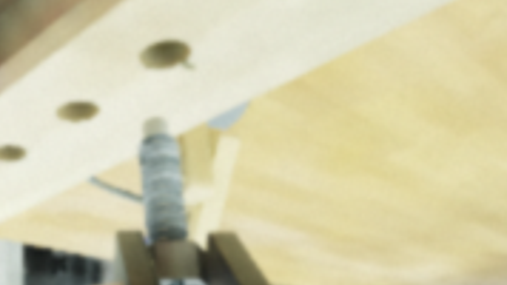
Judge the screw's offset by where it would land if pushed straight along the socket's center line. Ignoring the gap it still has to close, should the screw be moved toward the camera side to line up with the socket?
Yes

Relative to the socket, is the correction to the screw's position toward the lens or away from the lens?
Toward the lens

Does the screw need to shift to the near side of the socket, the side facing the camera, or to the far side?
near

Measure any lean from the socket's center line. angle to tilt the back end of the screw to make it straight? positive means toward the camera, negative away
-9°

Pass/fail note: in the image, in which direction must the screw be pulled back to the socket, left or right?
Right
